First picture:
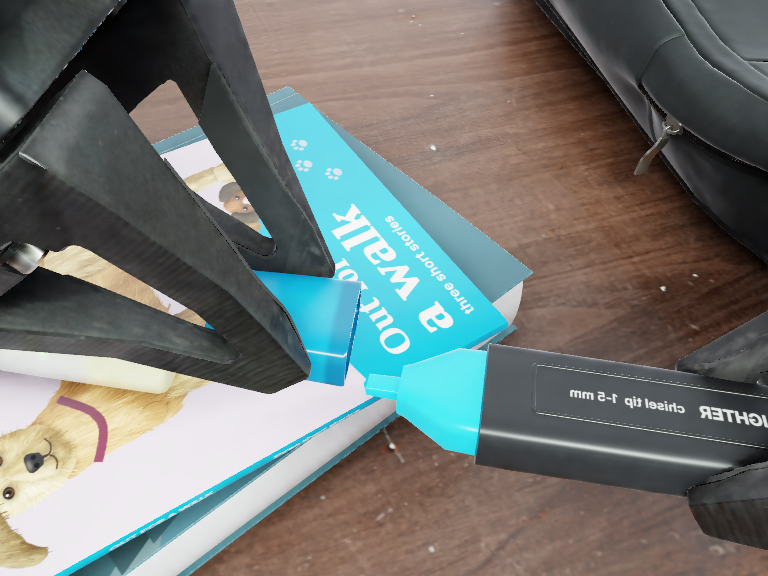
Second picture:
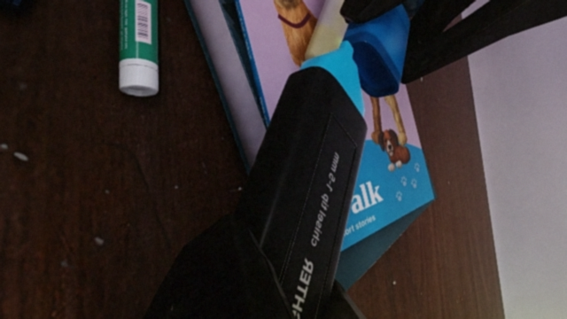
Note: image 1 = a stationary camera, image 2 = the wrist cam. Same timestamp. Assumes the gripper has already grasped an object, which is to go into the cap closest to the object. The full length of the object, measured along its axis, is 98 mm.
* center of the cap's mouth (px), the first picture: [353, 332]
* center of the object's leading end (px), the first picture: [363, 383]
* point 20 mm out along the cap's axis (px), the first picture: [437, 344]
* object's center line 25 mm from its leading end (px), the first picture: [479, 401]
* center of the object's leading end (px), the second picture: [347, 45]
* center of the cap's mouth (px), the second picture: [369, 71]
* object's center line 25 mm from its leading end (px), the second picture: [329, 105]
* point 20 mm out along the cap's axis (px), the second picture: [356, 119]
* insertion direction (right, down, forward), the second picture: [0.31, -0.86, 0.41]
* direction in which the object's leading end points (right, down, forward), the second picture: [0.29, -0.81, 0.51]
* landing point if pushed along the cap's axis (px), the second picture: [351, 34]
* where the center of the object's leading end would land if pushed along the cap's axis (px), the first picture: [342, 380]
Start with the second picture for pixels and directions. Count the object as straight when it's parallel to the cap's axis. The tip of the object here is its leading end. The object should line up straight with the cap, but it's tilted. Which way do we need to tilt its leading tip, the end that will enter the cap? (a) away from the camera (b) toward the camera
b
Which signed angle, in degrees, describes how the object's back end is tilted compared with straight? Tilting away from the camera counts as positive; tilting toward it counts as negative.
-6.0°
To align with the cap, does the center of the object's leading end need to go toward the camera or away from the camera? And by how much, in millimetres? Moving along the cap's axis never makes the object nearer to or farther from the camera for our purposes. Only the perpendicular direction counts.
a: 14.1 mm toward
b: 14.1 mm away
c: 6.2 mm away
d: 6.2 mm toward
b
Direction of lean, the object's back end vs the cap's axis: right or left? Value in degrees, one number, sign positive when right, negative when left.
0.8
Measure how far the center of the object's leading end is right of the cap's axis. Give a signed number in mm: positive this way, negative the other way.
-9.1
